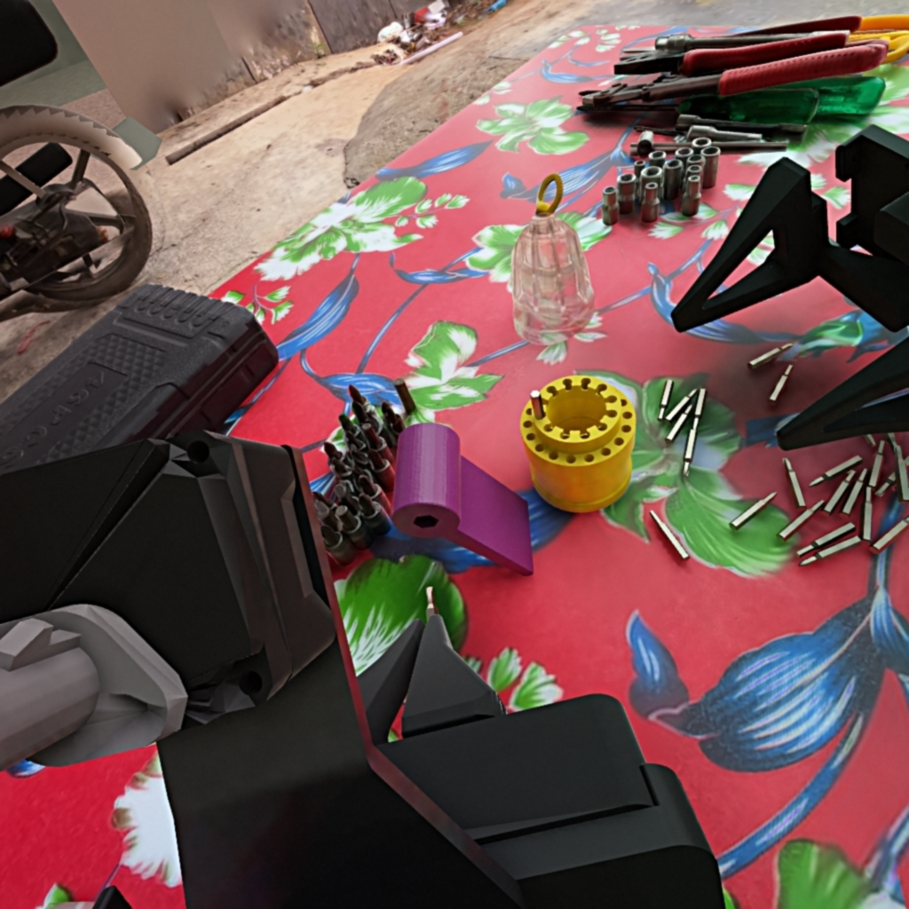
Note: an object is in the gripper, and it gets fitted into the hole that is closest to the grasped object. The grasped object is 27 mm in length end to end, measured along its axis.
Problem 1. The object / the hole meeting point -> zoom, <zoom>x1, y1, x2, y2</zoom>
<zoom>360, 500, 540, 680</zoom>
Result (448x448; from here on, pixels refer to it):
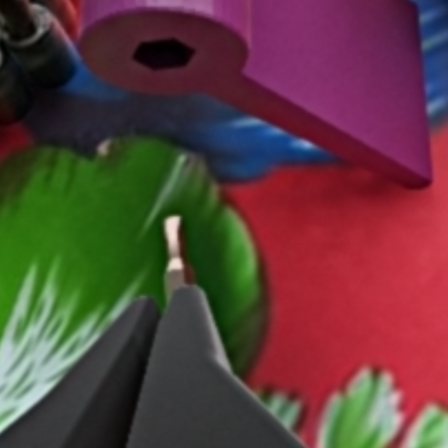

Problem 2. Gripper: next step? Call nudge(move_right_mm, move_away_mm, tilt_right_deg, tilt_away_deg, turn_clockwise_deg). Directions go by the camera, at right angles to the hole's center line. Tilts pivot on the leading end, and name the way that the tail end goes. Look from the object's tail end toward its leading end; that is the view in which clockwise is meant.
nudge(-2.2, -3.1, -8, 5, 0)
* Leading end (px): (172, 218)
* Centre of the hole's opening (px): (163, 54)
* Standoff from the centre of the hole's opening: 25.5 mm
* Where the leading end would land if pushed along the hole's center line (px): (177, 64)
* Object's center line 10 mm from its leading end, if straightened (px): (169, 284)
